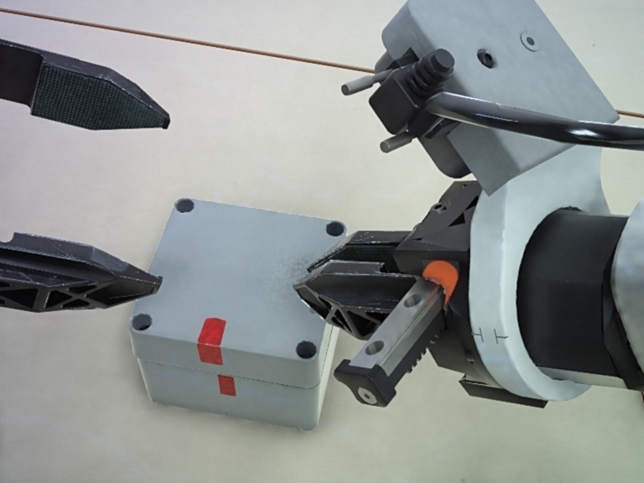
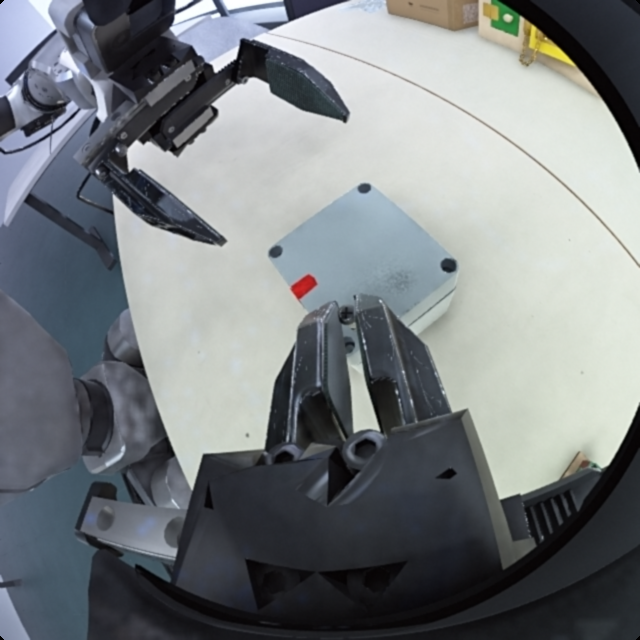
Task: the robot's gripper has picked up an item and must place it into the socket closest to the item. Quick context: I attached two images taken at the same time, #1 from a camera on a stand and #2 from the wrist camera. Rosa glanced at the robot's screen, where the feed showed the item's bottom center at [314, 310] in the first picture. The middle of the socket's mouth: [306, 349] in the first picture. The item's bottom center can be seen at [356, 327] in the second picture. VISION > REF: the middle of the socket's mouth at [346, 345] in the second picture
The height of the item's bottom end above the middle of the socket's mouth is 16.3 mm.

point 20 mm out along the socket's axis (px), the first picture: [306, 321]
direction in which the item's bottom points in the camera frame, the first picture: [-0.08, 0.58, 0.81]
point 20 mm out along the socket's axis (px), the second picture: [336, 333]
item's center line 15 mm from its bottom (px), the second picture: [350, 319]
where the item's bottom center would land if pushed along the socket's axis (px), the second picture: [362, 337]
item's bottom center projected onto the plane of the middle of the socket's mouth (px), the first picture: [314, 333]
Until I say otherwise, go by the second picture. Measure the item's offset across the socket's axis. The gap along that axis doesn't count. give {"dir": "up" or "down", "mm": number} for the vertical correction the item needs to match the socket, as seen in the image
{"dir": "down", "mm": 3.2}
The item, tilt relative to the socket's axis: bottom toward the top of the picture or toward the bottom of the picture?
up
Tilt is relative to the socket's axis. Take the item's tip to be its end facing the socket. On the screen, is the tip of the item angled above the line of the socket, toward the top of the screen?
Yes
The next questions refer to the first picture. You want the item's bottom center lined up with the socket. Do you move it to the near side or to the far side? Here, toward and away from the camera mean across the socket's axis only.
near side
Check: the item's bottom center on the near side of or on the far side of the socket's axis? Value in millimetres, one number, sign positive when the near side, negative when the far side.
-7.5
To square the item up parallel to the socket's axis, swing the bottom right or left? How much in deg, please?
Unclear from this view: probably between 2° left and 38° right. I'd look again from closer, or from another side.
